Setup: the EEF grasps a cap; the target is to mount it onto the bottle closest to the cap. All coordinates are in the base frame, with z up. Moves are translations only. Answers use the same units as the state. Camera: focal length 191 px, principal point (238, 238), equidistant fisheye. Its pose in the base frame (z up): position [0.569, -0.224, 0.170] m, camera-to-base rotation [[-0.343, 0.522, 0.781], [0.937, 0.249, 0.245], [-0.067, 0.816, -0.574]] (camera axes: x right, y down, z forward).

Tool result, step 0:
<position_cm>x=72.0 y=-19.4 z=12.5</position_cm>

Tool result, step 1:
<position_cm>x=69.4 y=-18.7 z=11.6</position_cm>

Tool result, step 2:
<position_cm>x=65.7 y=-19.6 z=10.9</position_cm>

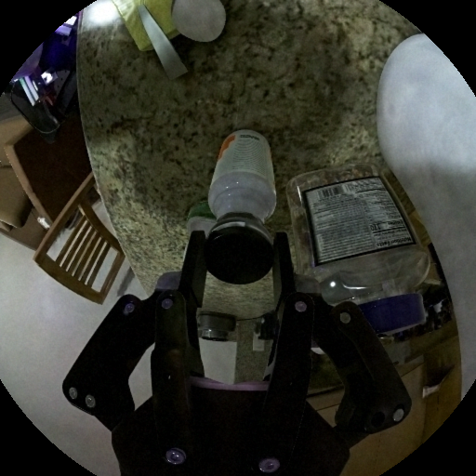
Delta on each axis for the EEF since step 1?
x=-3.7 y=-0.9 z=-0.7
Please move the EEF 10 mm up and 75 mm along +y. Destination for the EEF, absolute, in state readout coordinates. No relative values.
x=65.7 y=-12.1 z=11.9
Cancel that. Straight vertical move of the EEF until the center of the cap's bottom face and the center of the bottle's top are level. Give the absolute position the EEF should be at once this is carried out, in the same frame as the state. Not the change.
x=65.7 y=-19.6 z=9.5
